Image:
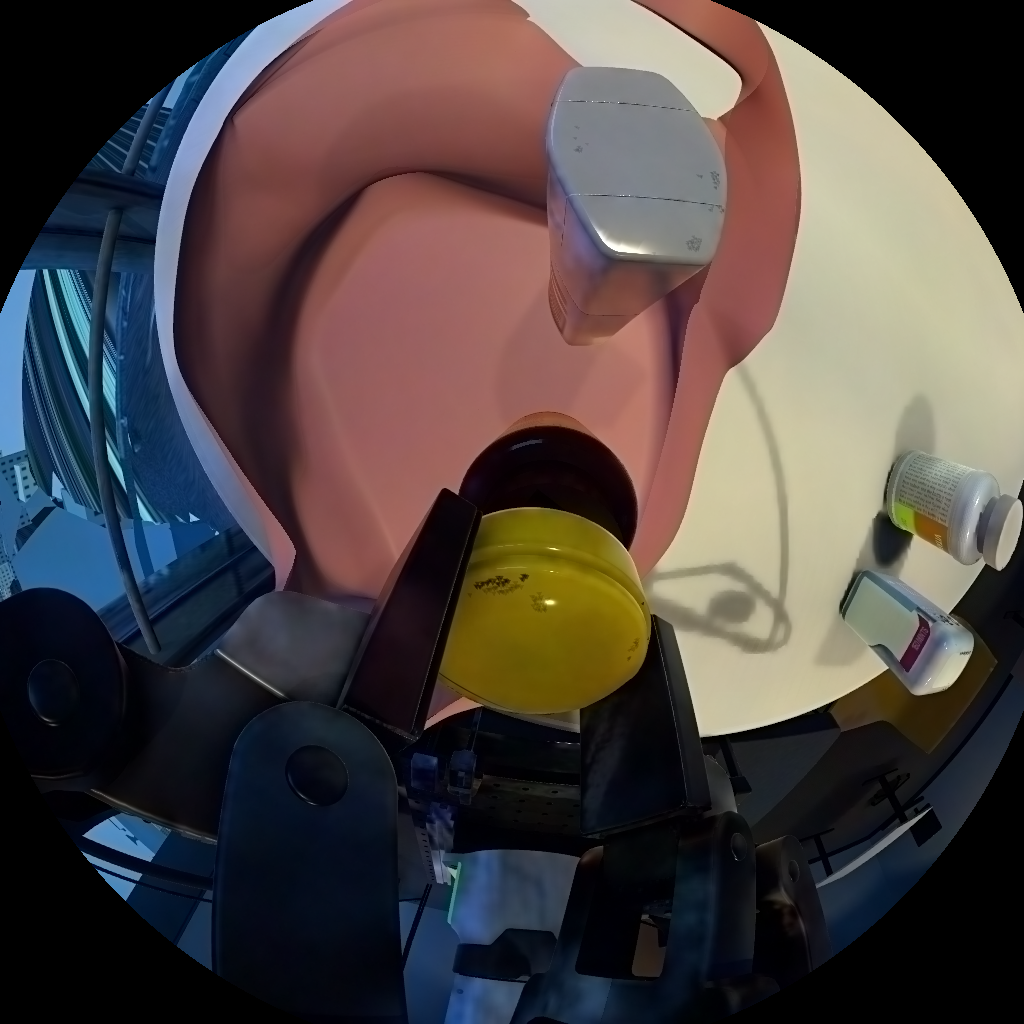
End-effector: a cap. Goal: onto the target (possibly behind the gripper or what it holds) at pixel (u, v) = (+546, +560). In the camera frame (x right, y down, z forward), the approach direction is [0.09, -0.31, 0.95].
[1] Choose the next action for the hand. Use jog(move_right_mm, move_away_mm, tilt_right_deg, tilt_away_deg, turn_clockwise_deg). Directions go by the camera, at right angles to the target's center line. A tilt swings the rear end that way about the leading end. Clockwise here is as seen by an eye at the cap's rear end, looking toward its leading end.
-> jog(2.1, -5.2, 0, -13, 0)
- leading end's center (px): x=534, y=598
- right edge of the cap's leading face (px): x=637, y=602
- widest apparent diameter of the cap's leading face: 208 px
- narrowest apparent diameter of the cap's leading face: 153 px
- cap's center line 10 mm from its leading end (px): x=530, y=638
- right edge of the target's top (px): x=625, y=563
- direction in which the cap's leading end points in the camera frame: [0.10, -0.51, 0.86]
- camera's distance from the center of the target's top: 7.6 cm
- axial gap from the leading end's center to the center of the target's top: 6.2 mm
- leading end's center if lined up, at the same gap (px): x=546, y=575
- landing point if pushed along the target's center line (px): x=535, y=583
